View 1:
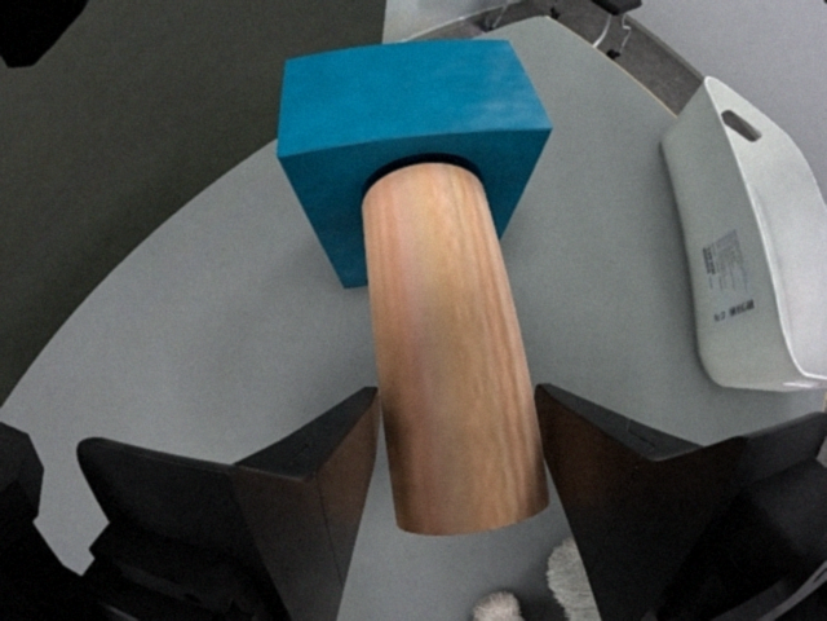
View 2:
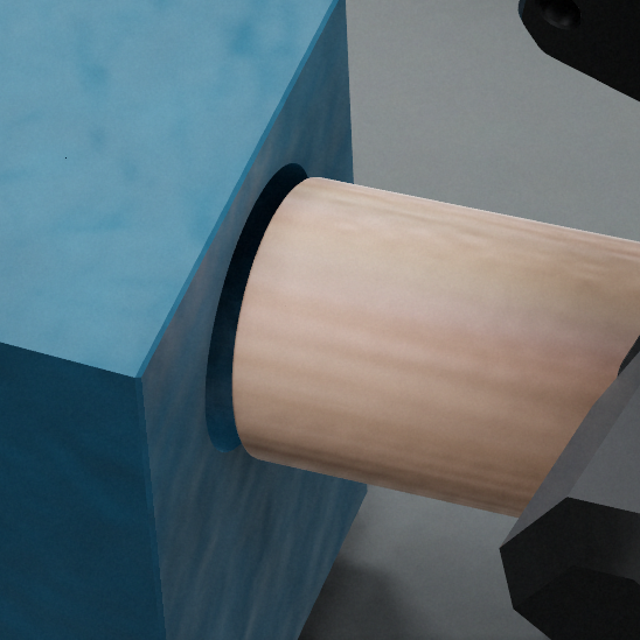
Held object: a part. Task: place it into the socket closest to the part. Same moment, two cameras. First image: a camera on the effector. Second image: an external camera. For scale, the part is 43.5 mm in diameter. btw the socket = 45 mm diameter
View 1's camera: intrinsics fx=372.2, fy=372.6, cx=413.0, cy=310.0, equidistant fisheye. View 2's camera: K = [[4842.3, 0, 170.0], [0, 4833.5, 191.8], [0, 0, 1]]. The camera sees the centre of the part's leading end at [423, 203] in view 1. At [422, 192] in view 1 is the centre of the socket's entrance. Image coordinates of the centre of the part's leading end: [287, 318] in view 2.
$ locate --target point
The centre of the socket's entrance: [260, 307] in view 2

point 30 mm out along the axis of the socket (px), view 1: [436, 269]
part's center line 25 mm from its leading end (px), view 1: [434, 266]
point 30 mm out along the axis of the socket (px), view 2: [448, 356]
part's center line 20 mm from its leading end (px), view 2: [411, 344]
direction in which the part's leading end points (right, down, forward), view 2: [-0.91, -0.19, 0.36]
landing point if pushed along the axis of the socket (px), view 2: [259, 310]
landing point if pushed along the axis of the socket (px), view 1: [421, 193]
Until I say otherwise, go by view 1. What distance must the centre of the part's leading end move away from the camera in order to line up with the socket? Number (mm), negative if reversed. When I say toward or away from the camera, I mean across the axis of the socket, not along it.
0
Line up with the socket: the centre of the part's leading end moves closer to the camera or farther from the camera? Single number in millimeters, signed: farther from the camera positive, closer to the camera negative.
0
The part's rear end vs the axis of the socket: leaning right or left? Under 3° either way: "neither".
neither
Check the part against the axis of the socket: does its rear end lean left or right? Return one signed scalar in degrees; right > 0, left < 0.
0
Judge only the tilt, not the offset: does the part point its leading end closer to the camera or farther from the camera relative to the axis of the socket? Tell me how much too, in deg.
5° farther
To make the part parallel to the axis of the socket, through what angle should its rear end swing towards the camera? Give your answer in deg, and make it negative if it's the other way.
-5
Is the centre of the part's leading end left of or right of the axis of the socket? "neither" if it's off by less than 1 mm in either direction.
neither
